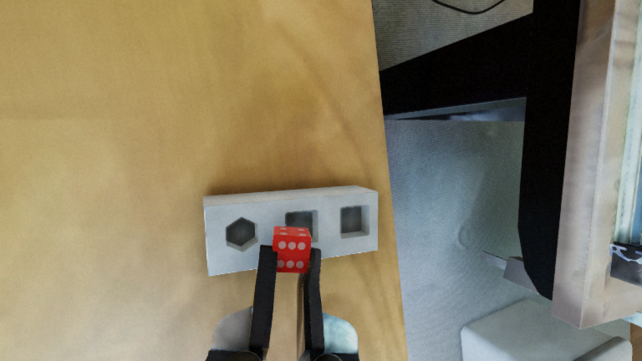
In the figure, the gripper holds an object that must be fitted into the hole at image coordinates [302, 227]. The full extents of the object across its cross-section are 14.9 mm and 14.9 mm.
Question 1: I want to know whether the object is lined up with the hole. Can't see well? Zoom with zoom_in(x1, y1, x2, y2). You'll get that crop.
zoom_in(220, 160, 370, 310)
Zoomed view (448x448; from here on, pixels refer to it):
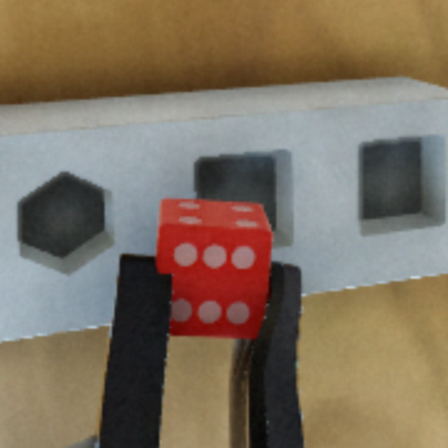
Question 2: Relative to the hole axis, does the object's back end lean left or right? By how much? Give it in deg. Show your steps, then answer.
Leading end at (207, 249)
10 mm back along its center line: (210, 272)
If it were straight, that would be at (227, 270)
The difference has a component of 16.2 px left
At about 7.17 px/mm, that's 16.2 / 7.17 = 2.3 mm
Its back end leans asin(2.3 / 10) = 13° that way, so its leading end points right
=> left, 13 degrees
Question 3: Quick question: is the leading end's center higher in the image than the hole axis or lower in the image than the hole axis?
lower
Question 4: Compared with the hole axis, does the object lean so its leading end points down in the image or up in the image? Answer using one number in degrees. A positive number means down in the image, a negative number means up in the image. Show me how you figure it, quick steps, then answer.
Leading end at (207, 249)
10 mm back along its center line: (210, 272)
If it were straight, that would be at (227, 270)
The difference has a component of 0.1 px down in the image
At about 7.14 px/mm, that's 0.1 / 7.14 = 0.0 mm
Its back end leans asin(0.0 / 10) = 0° that way
=> 0
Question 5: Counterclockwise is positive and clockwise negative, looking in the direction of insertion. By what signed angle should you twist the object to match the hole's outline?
+7°
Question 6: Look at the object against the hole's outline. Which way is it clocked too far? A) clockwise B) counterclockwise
A
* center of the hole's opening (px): (245, 202)
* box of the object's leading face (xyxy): [151, 196, 263, 301]
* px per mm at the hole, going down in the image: 5.9
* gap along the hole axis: 16.3 mm
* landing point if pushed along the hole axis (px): (181, 220)
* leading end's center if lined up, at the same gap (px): (278, 229)
